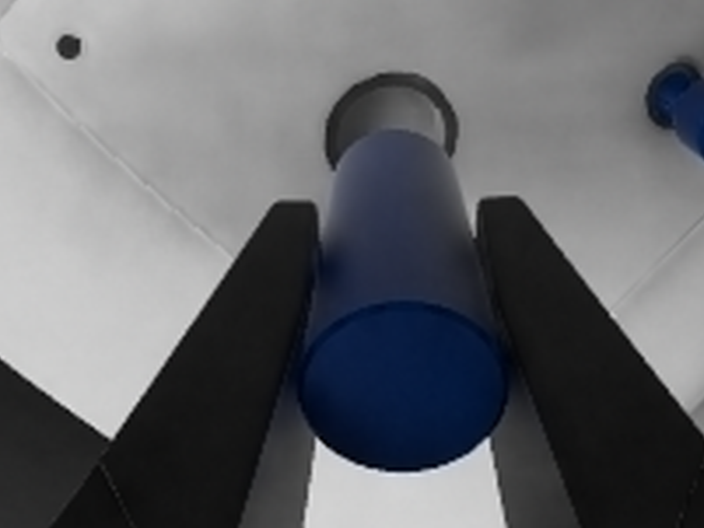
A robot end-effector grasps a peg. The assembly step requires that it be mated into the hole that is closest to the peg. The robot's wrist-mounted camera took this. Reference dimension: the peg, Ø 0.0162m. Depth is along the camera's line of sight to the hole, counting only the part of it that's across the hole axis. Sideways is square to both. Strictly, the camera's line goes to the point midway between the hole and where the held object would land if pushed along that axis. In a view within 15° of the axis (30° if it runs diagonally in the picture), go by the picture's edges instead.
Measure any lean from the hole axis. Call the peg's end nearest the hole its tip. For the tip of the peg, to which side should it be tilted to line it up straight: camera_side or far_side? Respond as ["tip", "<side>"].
["tip", "camera_side"]

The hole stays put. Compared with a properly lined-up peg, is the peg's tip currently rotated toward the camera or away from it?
The tip is rotated 8° away from the camera.

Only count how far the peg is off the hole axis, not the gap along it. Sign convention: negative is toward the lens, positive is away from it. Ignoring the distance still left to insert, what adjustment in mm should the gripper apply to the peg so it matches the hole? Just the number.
3.9

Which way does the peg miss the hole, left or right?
left

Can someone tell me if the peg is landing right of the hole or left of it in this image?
It's landing left of it.

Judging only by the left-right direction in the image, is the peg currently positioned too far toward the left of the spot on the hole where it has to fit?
Yes

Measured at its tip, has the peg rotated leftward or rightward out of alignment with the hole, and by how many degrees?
Rightward, 7°
